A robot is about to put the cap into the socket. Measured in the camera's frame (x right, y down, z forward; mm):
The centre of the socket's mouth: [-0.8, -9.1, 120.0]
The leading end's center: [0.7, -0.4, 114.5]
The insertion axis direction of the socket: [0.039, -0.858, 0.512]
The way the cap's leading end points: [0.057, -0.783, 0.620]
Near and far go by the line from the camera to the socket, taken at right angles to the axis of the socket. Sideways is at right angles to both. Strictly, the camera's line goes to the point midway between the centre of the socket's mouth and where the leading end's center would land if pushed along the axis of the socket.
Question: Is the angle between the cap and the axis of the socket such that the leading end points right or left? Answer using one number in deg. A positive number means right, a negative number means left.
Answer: +1

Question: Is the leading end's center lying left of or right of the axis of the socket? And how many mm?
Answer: Right, 1.9 mm

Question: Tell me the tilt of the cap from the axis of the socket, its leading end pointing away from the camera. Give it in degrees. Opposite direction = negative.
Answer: +8
